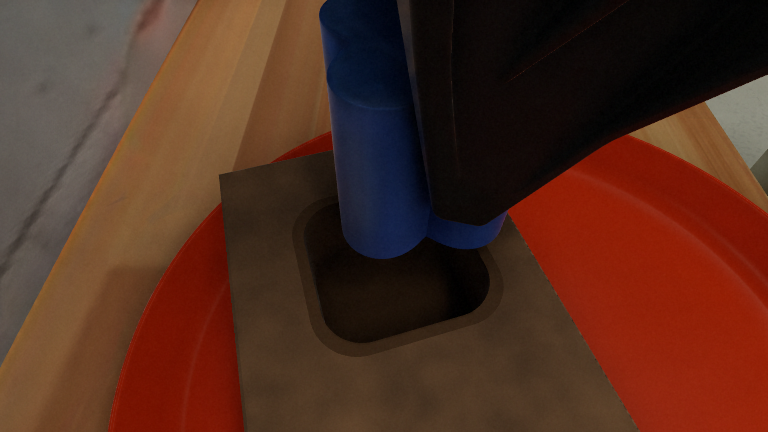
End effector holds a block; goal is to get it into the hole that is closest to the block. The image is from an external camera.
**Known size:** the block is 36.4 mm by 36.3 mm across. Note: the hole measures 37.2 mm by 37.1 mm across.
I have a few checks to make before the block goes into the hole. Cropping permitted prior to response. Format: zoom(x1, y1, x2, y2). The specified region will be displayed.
zoom(260, 52, 640, 432)
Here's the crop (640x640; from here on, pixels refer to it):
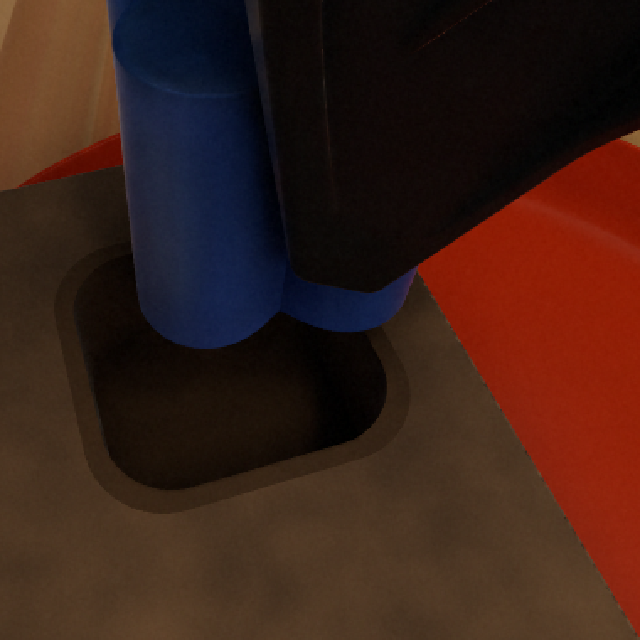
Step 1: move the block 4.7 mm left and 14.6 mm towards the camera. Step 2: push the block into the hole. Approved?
Not yet. Twist the block 9° counterclockwise, as seen from its top. Then make that move, and slide it straight in.
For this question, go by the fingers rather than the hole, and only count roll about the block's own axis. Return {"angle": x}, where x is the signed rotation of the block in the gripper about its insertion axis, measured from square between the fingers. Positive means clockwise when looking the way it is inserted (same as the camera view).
{"angle": 6}
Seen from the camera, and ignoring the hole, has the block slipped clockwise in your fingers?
Yes
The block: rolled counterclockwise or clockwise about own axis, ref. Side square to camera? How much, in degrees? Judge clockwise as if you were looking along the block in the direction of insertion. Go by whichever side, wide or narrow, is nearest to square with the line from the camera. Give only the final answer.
Counterclockwise, 15°
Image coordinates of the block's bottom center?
(260, 232)
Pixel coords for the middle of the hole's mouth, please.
(223, 340)
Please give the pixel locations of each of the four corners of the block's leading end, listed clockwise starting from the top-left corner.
(122, 155), (353, 134), (425, 325), (143, 357)
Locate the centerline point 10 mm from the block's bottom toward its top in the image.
(265, 182)
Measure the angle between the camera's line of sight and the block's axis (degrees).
41°
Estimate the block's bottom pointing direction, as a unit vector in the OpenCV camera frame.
[-0.01, 0.61, 0.79]
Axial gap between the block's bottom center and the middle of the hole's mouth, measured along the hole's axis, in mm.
5.4 mm
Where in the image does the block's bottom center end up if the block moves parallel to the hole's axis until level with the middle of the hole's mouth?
(259, 257)
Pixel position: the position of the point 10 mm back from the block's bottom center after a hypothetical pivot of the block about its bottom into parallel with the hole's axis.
(263, 181)
